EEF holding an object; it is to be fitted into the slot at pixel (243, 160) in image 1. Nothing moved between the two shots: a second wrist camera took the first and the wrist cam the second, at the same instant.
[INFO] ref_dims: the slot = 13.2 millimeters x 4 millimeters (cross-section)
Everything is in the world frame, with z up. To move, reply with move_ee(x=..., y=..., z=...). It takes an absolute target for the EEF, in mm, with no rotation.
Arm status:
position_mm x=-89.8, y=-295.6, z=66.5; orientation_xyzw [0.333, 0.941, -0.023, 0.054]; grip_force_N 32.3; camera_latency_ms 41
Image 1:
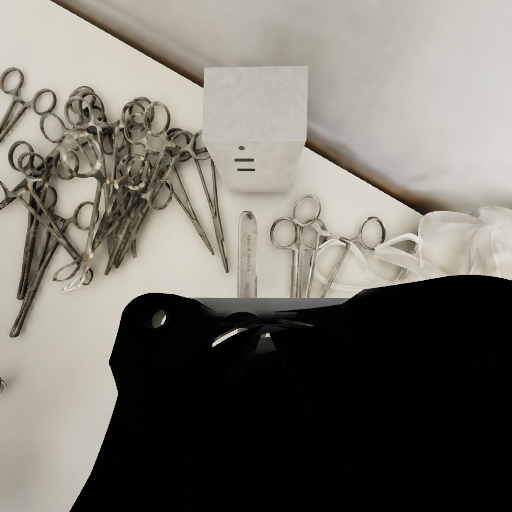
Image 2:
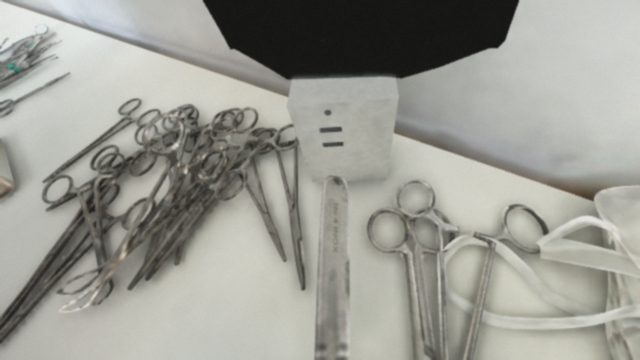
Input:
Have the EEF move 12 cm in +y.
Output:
move_ee(x=-89.8, y=-175.6, z=66.5)
